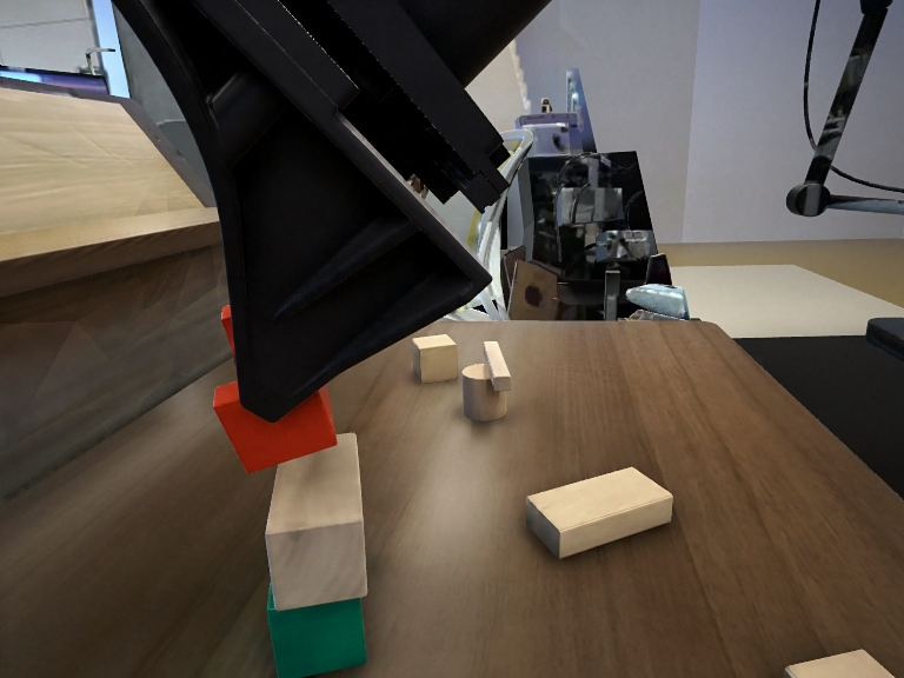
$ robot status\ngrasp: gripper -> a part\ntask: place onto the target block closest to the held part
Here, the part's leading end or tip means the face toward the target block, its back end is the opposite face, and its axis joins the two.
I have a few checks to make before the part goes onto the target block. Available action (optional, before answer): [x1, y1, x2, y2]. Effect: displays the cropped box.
[100, 290, 420, 610]
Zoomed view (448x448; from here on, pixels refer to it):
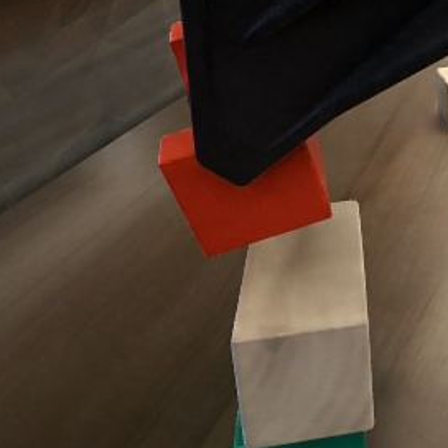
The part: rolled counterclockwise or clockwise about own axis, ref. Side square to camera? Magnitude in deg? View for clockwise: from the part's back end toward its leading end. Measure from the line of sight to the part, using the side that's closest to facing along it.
Clockwise, 11.7 degrees
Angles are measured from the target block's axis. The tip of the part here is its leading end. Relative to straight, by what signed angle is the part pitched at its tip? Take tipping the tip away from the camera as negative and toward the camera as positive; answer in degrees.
-15.9°
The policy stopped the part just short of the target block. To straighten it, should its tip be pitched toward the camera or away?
Its tip should be pitched toward the camera.
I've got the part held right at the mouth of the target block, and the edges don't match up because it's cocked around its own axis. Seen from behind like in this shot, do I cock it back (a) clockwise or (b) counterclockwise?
a
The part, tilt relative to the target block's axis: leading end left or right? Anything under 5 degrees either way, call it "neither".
Right
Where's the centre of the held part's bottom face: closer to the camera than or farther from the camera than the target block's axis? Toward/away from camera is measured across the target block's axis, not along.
Farther
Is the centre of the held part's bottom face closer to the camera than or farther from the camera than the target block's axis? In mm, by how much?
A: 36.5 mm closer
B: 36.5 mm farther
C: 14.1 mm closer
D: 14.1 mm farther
D
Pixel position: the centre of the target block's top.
(303, 258)
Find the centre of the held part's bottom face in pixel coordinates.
(263, 157)
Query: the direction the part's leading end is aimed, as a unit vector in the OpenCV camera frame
[0.16, 0.80, 0.58]
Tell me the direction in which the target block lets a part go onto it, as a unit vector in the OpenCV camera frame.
[0.04, 0.95, 0.29]
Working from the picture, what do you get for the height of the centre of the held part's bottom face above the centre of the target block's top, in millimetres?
22.9 mm
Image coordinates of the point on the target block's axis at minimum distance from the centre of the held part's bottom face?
(292, 174)
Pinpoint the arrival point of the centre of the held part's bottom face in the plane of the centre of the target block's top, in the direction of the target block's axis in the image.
(274, 237)
